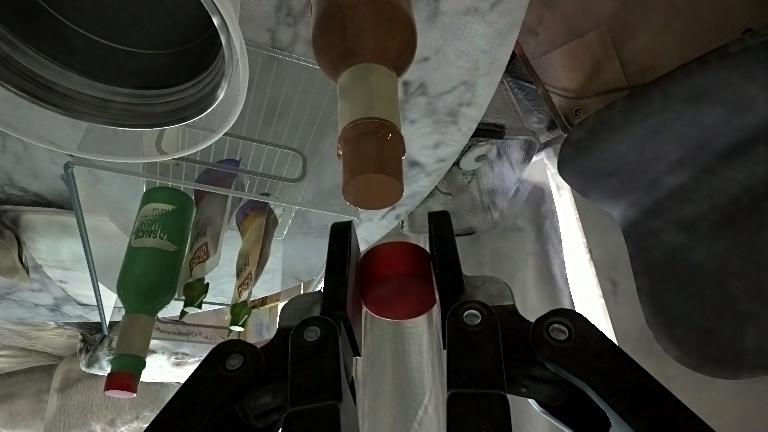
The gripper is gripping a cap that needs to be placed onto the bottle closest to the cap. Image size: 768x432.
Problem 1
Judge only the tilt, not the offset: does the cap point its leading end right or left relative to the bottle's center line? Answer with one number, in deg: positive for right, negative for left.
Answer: 1.2

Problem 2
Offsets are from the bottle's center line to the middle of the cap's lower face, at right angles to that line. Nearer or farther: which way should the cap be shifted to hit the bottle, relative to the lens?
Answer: Farther

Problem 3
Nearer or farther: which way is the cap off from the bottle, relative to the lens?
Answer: Nearer

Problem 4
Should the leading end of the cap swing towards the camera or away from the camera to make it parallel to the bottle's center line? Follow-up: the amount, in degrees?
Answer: 11.8° towards

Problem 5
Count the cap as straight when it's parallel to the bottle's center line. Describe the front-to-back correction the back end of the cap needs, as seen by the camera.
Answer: Leaning away from the camera
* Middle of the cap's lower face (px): (396, 267)
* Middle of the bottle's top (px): (372, 193)
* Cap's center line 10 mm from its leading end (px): (397, 293)
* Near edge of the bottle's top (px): (371, 173)
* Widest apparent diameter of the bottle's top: 62 px
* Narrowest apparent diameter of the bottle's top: 37 px
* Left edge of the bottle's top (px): (341, 194)
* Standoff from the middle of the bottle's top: 31 mm
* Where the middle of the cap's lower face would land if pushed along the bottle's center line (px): (392, 188)
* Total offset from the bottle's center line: 7 mm
